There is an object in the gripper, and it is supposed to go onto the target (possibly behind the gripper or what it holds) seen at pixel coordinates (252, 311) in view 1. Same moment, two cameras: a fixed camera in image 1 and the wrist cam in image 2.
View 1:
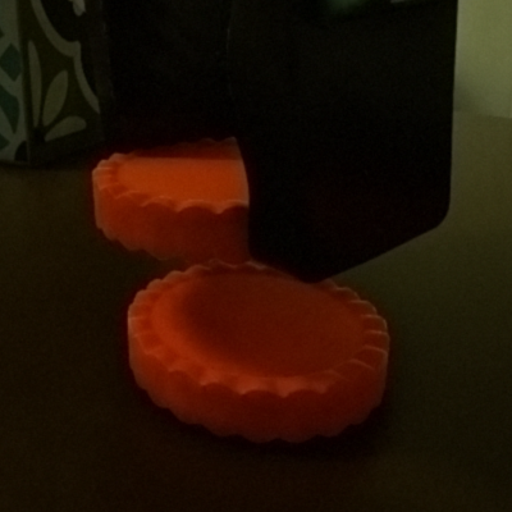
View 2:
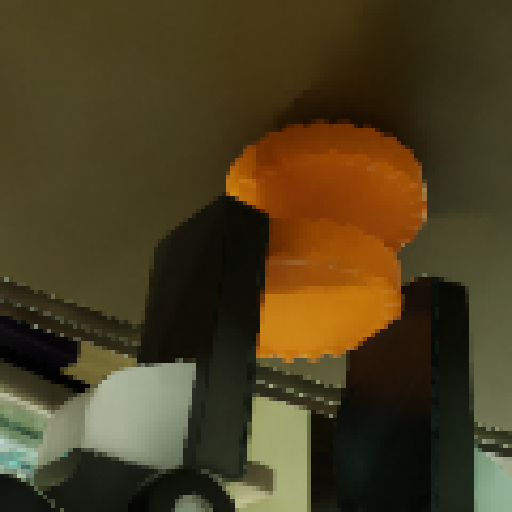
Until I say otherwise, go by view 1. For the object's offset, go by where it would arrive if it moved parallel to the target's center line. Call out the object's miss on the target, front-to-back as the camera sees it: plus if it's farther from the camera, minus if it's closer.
+3.4 mm

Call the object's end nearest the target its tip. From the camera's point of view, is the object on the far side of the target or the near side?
The far side

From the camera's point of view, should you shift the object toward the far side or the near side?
The near side

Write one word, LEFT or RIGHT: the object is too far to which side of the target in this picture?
LEFT

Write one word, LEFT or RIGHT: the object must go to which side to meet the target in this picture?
RIGHT
